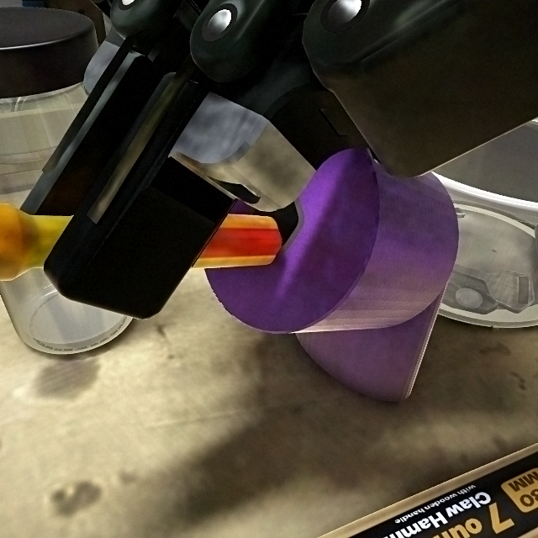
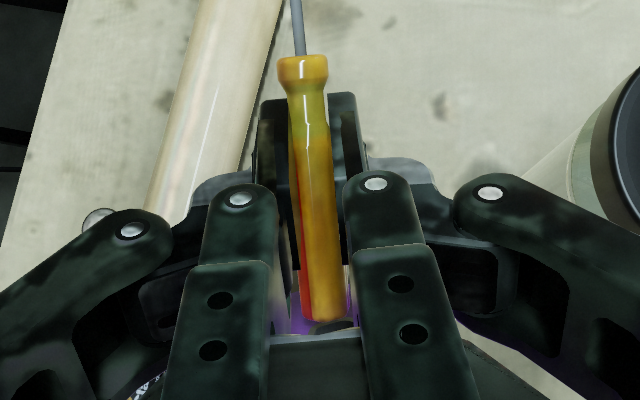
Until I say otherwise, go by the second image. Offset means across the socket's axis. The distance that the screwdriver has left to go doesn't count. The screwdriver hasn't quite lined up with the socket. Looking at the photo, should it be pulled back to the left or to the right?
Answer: It should be pulled back to the right.
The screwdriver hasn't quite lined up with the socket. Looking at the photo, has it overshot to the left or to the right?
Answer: It has overshot to the left.
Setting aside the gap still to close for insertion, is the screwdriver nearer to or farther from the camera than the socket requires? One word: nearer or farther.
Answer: farther
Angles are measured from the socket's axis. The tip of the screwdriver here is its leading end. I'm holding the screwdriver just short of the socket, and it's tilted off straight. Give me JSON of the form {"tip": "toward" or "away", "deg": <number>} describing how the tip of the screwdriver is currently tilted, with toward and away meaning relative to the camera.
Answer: {"tip": "toward", "deg": 7.3}
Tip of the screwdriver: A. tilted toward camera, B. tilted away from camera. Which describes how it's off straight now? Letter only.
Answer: A
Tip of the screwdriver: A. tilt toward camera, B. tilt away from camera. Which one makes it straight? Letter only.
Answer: B
